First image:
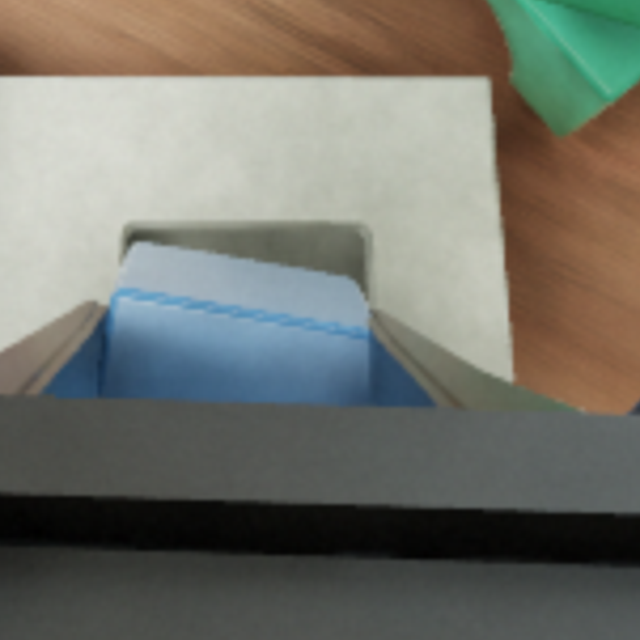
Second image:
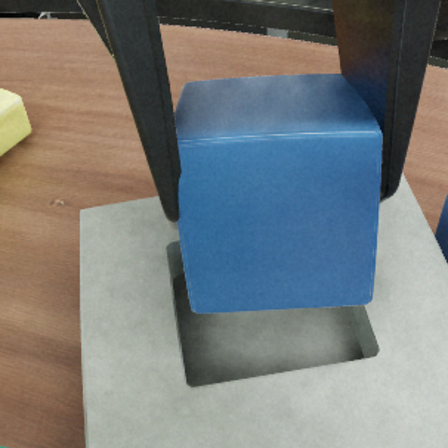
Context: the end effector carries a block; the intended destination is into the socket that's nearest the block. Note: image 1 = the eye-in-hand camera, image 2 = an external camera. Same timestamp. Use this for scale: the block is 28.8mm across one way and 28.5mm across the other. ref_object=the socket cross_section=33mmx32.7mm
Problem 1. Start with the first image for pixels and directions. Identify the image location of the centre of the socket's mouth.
x=247, y=356
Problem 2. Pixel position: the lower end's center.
x=226, y=377
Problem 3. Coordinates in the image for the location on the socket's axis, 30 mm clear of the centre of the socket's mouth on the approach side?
x=252, y=348
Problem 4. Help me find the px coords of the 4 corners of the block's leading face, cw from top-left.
x=130, y=238, x=360, y=277, x=326, y=521, x=91, y=480
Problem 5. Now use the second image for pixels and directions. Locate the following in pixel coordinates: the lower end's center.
x=278, y=261
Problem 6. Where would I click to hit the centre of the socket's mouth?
x=266, y=294
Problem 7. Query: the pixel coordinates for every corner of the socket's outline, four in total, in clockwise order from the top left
x=165, y=242, x=332, y=219, x=381, y=355, x=184, y=388
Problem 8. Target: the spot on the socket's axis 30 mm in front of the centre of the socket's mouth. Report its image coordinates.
x=265, y=163
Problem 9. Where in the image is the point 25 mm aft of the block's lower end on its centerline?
x=272, y=126
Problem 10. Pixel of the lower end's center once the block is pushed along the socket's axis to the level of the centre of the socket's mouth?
x=278, y=281
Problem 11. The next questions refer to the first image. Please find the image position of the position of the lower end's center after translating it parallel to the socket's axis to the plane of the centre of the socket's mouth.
x=226, y=378
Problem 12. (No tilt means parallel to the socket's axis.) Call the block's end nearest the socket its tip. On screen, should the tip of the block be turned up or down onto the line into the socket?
down
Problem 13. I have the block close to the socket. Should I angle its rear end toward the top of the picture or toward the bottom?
Top
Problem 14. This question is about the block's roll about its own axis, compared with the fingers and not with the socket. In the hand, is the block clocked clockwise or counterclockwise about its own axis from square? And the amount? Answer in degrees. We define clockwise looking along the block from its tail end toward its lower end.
Clockwise, 8°
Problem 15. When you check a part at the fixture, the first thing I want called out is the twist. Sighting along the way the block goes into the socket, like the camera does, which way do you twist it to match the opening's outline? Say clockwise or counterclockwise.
counterclockwise
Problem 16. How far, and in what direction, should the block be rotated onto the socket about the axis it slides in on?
9 degrees counterclockwise
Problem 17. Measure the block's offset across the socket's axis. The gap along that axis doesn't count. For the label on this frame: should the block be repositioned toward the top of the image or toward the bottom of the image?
Top
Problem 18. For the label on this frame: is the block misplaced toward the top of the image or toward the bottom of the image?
Bottom
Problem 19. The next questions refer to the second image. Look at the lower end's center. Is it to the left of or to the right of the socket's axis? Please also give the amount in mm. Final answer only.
Right, 2 mm
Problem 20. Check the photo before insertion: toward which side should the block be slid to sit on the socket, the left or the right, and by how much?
The left, 2 mm
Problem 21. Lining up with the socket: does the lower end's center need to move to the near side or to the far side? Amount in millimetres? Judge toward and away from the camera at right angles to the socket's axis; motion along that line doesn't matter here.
Near side, 3 mm
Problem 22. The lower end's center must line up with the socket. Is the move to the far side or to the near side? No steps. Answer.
Near side
